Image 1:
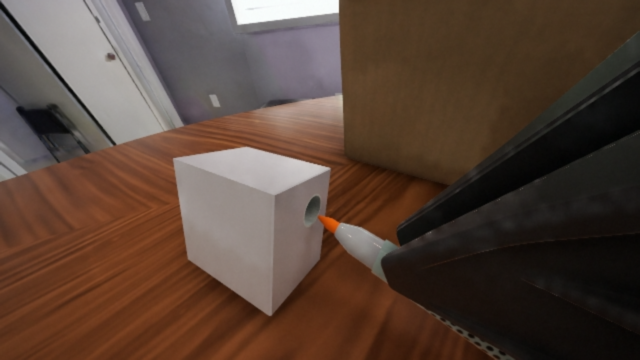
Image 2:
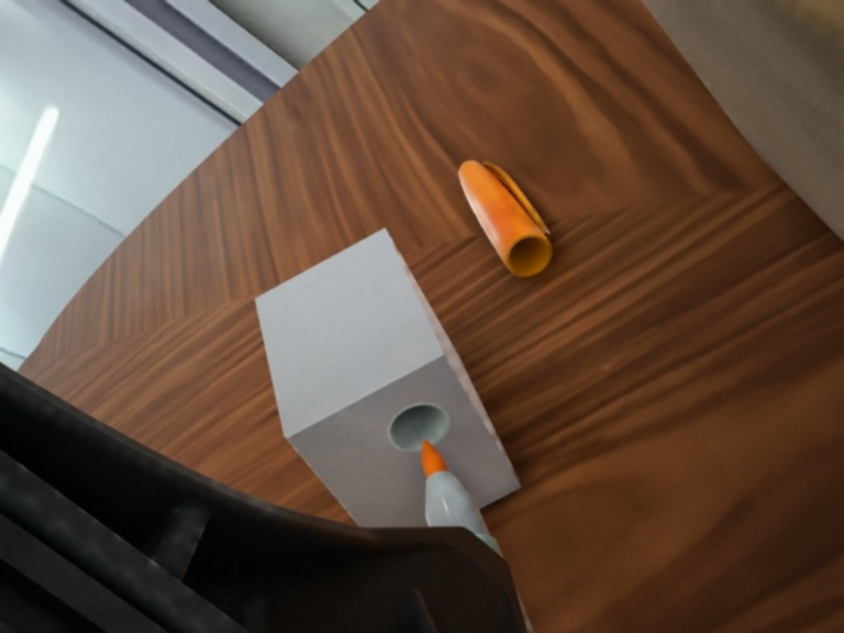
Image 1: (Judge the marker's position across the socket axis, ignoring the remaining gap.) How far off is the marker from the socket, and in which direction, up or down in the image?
1.3 mm down

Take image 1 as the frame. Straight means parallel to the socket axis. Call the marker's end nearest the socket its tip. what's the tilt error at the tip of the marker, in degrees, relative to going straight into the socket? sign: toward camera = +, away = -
+4.2°

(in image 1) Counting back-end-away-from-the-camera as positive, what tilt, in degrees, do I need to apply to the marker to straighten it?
-4.2 degrees

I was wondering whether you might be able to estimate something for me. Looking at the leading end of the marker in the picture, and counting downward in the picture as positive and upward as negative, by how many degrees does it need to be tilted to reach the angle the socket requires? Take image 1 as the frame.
+11.6°

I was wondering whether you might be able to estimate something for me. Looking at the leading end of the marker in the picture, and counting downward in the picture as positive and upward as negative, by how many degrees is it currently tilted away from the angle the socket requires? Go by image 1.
-11.6°

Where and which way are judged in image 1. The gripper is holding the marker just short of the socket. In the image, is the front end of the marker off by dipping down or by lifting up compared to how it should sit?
up

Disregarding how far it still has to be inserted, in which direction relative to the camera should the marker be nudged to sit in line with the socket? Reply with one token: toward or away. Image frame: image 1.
toward
